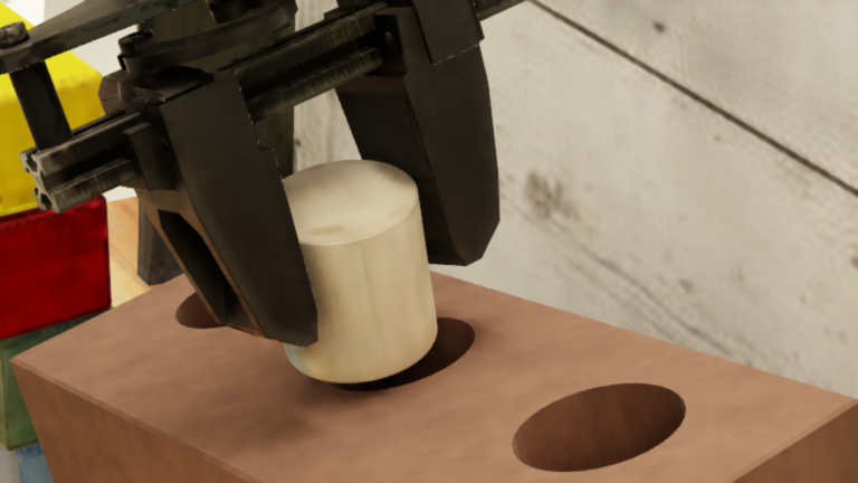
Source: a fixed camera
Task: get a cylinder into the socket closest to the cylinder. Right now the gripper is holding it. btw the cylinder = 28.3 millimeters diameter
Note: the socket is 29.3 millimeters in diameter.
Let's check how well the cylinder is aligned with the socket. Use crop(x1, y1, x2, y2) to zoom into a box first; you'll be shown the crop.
crop(220, 110, 580, 470)
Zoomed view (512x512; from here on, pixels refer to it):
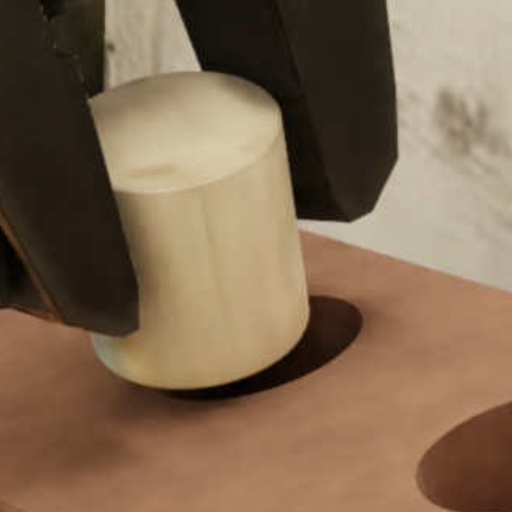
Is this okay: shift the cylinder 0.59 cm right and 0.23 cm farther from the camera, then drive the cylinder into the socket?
No. Swing the cylinder's back end 6° left and 12° farther from the camera, pivoting on its leading end. Then make that move, and guide it straight in.
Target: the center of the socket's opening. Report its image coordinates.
(254, 346)
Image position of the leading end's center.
(201, 326)
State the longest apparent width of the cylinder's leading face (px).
218 px
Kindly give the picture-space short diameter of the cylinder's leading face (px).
122 px
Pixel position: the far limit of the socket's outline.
(241, 306)
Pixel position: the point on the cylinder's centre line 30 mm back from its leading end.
(168, 129)
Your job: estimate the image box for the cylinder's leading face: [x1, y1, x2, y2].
[93, 265, 309, 391]
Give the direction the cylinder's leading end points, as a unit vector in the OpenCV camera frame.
[0.12, 0.84, 0.53]
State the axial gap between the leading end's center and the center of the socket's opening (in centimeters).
0.59 cm
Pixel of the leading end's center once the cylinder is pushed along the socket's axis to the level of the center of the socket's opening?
(213, 366)
